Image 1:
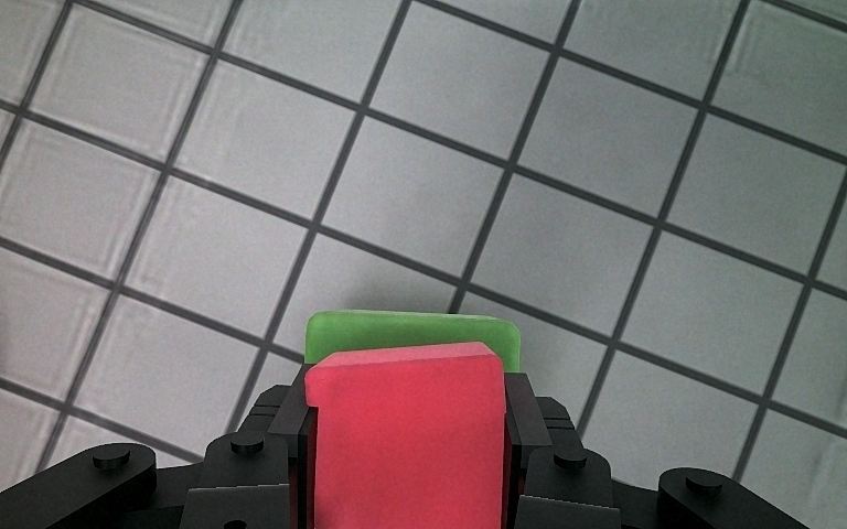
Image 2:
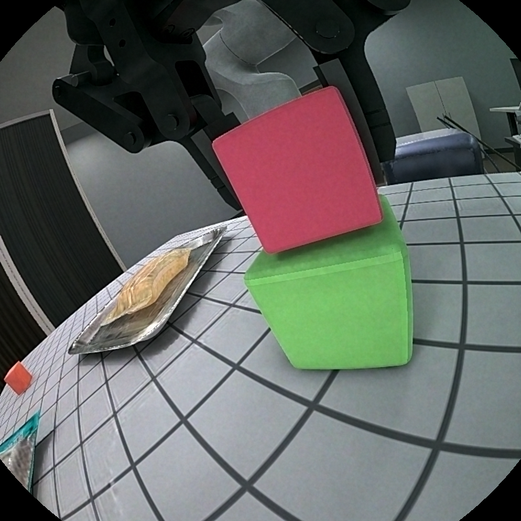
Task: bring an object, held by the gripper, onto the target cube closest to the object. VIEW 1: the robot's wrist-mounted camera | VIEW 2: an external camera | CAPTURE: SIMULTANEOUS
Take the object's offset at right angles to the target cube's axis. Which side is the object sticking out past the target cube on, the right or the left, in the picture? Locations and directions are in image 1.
right
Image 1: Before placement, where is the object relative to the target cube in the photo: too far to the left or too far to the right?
It's too far to the right.
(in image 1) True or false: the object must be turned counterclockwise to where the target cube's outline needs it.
False
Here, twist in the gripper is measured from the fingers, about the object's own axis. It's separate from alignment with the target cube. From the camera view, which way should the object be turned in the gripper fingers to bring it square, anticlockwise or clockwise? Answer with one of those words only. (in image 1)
clockwise
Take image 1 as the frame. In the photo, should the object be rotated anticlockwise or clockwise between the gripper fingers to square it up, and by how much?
It should be rotated 6.7° clockwise between the fingers.
